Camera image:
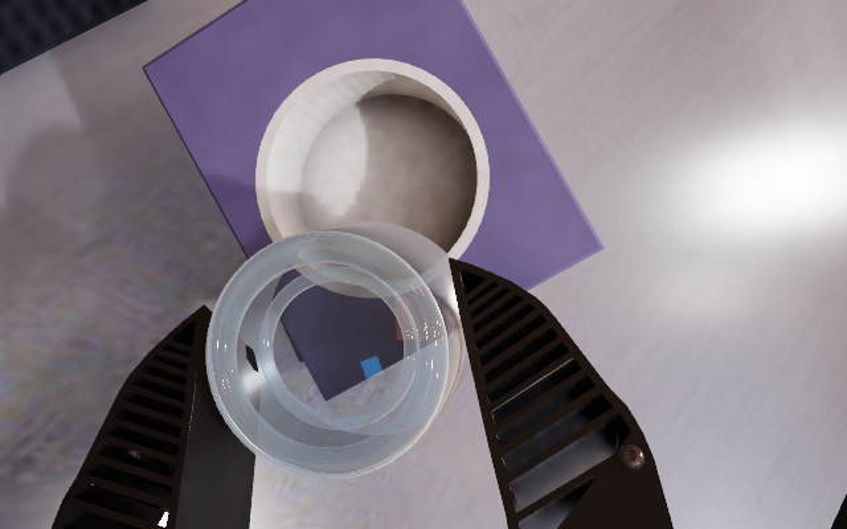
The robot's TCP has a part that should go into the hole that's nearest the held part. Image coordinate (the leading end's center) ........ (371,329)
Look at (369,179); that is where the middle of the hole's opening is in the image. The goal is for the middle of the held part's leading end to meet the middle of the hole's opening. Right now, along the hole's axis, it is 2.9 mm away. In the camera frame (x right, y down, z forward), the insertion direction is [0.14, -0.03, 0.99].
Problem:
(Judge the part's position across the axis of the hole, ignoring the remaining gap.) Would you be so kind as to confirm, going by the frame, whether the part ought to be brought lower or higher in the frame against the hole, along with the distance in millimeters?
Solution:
Higher, 35 mm
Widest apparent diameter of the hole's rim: 216 px
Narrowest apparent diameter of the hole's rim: 209 px
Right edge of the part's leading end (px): (479,330)
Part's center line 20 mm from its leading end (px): (352,340)
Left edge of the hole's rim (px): (266,180)
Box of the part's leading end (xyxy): [268, 222, 478, 435]
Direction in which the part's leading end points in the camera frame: [0.12, -0.02, 0.99]
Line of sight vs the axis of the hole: 13°
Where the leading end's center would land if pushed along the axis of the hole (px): (374,327)
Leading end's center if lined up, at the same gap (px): (367,178)
